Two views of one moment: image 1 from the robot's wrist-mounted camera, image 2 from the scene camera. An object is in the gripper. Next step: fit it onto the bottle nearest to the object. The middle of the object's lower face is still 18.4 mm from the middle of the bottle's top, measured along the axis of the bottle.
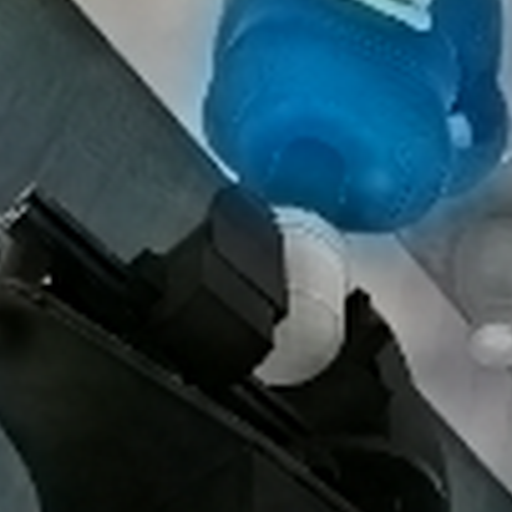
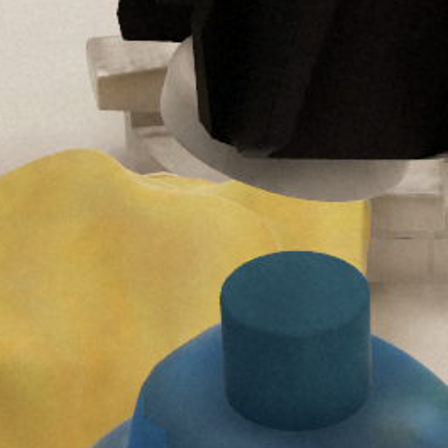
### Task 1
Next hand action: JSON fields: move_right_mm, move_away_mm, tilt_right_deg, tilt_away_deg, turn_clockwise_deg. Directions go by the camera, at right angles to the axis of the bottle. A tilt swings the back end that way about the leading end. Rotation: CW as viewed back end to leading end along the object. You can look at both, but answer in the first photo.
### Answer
{"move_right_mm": 0.0, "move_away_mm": -0.9, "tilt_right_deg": -11, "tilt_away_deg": 12, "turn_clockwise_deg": 0}
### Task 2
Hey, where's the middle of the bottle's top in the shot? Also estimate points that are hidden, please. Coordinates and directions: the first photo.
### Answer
[299, 205]
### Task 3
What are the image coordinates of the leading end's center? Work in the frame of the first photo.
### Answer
[278, 267]
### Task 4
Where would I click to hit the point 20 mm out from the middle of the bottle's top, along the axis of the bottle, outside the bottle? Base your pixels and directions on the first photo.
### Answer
[277, 268]
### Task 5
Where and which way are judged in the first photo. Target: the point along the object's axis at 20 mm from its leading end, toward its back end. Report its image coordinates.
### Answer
[283, 326]
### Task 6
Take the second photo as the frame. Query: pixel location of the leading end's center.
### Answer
[283, 137]
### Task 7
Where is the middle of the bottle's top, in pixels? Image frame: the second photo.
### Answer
[295, 289]
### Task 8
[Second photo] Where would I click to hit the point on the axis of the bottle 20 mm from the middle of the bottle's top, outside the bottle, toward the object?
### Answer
[288, 118]
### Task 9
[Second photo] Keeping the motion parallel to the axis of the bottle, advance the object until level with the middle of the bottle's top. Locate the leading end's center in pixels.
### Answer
[290, 293]
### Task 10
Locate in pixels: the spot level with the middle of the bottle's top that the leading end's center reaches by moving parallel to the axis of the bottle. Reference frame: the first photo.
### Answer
[298, 209]
